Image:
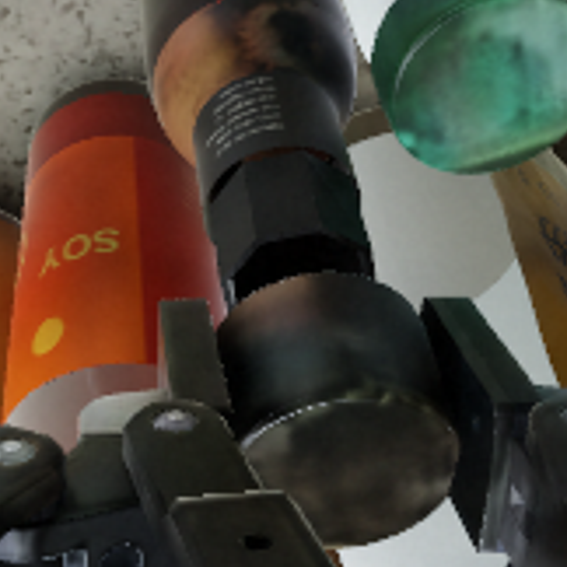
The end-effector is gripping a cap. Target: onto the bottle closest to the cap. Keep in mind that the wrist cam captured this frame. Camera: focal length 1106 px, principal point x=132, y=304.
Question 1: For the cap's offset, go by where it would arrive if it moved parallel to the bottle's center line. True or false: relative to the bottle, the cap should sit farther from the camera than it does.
True
